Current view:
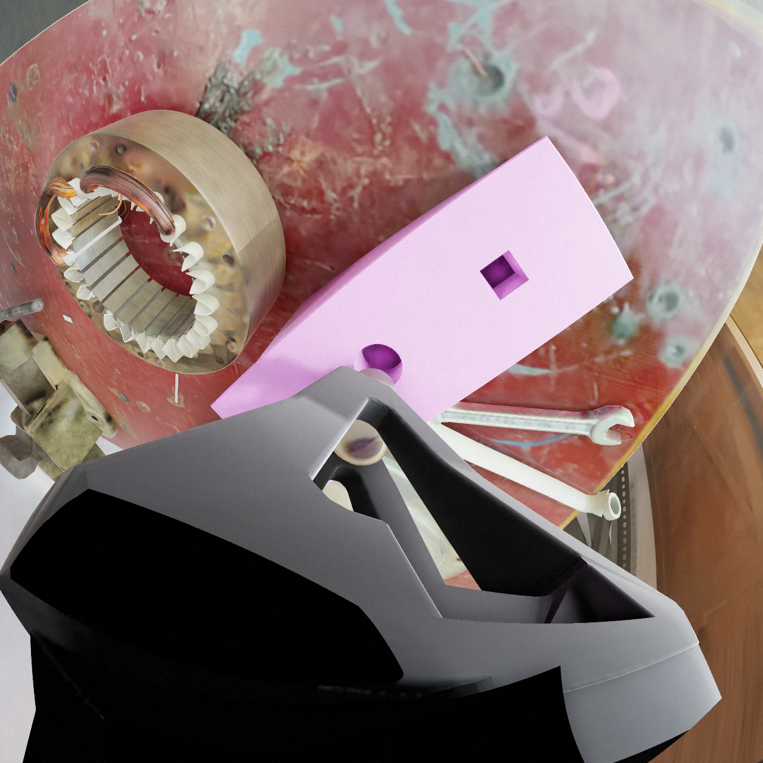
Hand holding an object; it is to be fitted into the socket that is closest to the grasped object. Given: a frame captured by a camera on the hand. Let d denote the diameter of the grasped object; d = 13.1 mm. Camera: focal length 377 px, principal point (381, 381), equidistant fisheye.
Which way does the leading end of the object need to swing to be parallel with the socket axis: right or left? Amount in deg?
Right, 1°
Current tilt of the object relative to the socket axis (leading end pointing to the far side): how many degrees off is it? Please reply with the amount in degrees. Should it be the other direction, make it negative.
0
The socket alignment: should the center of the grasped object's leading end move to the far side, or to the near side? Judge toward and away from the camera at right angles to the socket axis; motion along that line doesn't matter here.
Near side
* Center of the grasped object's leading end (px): (371, 389)
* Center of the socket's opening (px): (378, 367)
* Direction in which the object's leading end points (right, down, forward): [0.08, -0.40, 0.91]
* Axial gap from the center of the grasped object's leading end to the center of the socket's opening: 0.75 cm
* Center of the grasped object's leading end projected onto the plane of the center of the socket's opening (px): (374, 379)
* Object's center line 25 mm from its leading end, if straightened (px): (358, 435)
